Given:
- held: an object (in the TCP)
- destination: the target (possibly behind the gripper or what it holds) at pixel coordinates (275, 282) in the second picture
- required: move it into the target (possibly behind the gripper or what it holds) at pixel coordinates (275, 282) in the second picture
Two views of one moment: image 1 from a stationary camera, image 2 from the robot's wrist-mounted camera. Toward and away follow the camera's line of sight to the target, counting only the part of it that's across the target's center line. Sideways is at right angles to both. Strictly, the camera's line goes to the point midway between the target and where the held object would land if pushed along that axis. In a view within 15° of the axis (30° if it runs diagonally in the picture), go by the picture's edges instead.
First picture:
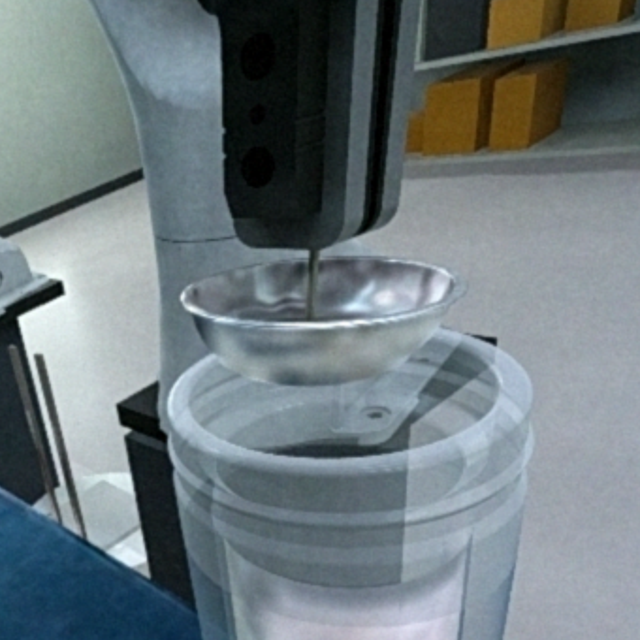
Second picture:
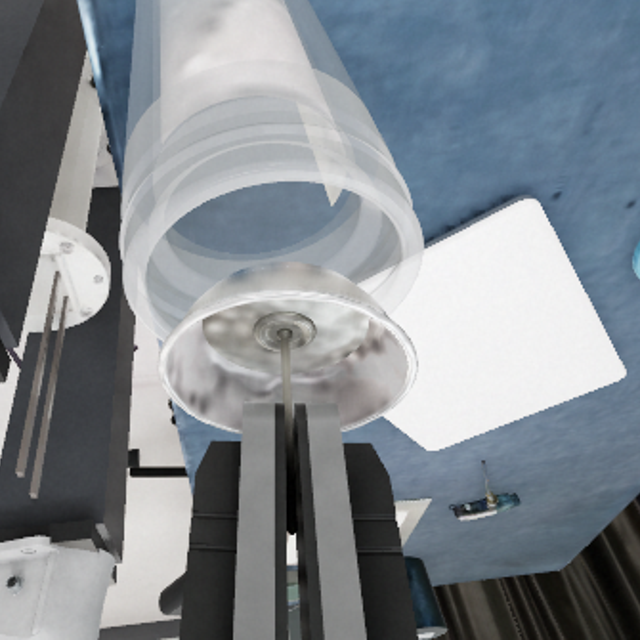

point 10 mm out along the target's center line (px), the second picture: (283, 322)
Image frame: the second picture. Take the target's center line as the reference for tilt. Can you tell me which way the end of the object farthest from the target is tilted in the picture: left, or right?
Left
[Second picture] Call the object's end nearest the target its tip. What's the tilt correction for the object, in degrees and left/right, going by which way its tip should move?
7° left
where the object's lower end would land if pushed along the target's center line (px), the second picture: (280, 292)
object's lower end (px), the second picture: (283, 311)
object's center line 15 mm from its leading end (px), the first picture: (312, 284)
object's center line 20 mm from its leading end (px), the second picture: (287, 403)
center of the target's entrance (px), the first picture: (327, 382)
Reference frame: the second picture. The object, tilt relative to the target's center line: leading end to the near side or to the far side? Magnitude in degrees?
2° to the far side
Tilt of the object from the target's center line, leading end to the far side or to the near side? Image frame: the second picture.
far side
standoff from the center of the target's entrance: 4.8 mm
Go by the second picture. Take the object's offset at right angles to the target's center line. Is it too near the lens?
No
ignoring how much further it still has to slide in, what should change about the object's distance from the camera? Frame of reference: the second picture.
make it closer
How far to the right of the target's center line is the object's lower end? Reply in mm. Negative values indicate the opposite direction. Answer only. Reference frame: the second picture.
0.6
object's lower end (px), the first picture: (306, 359)
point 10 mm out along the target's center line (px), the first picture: (326, 336)
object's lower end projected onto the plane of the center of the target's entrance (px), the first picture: (307, 381)
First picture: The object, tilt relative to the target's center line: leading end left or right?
left
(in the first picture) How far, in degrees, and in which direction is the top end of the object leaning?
5° to the right
